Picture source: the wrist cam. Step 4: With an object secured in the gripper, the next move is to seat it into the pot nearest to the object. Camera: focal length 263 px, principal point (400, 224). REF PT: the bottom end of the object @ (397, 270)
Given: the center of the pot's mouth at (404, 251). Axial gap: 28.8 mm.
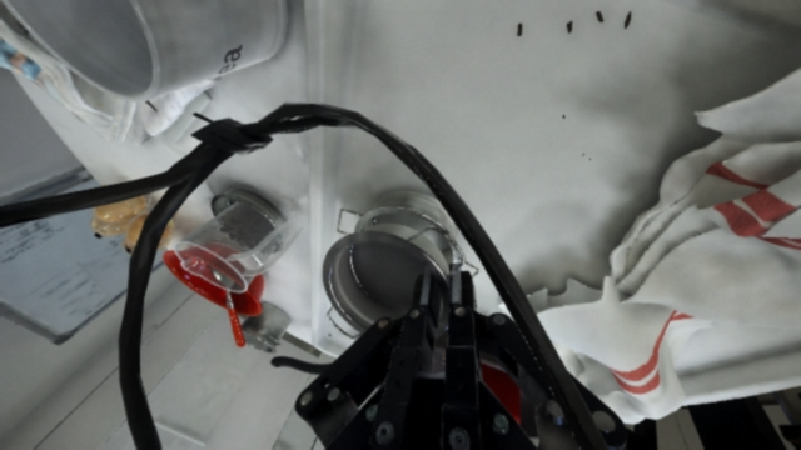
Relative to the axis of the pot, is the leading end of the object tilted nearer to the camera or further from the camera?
further
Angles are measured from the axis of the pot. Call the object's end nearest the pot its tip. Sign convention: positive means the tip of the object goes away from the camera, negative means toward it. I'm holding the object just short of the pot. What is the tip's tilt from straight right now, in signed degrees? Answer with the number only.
16
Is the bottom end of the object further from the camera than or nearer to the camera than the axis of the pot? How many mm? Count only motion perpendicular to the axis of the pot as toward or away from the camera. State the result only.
nearer, 8.9 mm
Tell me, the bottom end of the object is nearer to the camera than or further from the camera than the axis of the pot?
nearer
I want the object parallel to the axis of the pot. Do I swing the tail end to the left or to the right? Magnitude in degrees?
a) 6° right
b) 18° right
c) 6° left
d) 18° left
a
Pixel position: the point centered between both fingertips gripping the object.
(445, 275)
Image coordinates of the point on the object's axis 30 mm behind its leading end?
(383, 294)
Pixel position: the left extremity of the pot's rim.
(359, 233)
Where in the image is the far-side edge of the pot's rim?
(394, 276)
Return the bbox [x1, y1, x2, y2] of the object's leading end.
[349, 222, 449, 312]
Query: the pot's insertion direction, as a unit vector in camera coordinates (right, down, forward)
[0.30, -0.66, 0.69]
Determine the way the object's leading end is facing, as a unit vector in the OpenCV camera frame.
[0.32, -0.41, 0.86]
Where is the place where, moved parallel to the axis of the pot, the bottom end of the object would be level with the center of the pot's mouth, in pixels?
(407, 245)
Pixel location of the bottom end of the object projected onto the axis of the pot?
(394, 276)
